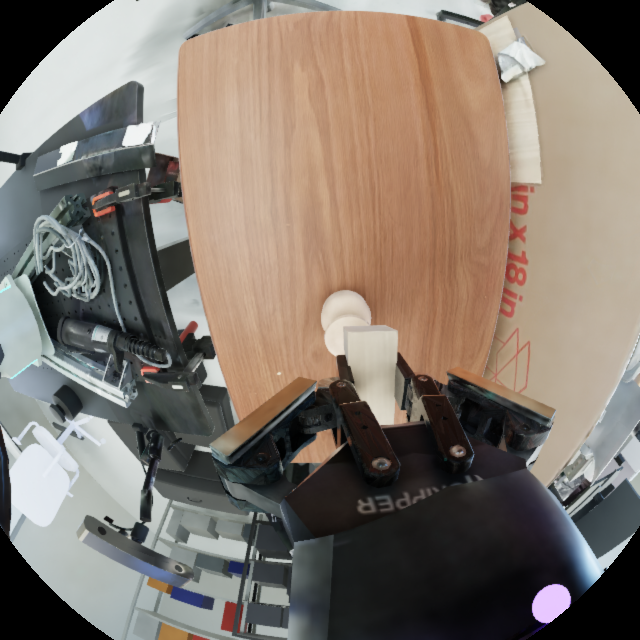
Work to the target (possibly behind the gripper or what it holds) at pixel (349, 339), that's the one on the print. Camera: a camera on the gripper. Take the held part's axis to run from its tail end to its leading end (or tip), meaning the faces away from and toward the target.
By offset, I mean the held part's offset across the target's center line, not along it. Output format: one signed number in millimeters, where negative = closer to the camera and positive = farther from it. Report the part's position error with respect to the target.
3

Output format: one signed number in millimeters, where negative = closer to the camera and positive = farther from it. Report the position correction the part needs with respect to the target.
-3

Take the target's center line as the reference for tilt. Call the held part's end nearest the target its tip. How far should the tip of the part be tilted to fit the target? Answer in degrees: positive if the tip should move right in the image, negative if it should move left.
+4.6°

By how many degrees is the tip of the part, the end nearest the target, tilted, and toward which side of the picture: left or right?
4.6° to the left

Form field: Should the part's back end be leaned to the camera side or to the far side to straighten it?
The back end should be leaned 18.7° to the far side.

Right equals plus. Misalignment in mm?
8 mm

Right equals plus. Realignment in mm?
-8 mm

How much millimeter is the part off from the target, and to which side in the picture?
8 mm to the right
